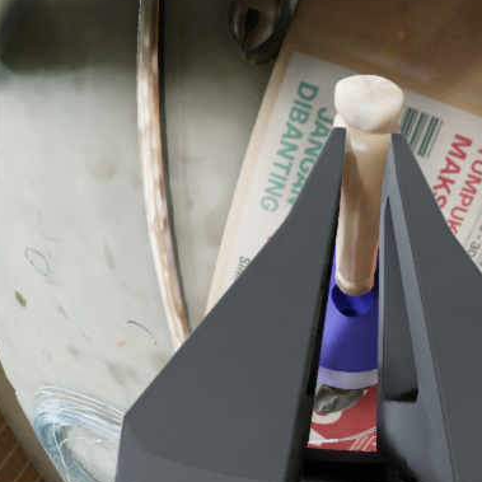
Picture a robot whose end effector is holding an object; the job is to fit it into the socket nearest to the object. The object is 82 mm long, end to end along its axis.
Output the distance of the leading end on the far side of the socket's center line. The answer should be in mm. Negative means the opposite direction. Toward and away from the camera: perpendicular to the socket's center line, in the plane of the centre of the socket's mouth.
5.1

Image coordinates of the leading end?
[354, 280]

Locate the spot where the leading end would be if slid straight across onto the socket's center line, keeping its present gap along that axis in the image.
[352, 292]

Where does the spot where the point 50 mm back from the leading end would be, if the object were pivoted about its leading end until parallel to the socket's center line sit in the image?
[358, 208]

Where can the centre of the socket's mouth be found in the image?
[352, 296]

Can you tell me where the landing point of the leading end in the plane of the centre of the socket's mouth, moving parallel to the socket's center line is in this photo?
[353, 285]

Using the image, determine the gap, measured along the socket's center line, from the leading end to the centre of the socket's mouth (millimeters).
4.9 mm

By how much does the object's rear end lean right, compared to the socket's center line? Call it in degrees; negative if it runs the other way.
1

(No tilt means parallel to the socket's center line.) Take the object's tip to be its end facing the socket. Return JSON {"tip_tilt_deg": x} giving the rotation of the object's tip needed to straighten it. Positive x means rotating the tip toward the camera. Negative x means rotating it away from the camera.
{"tip_tilt_deg": -9}

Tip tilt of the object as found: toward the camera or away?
As found, the tip is tilted 9° toward the camera.

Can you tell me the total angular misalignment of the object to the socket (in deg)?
9 degrees
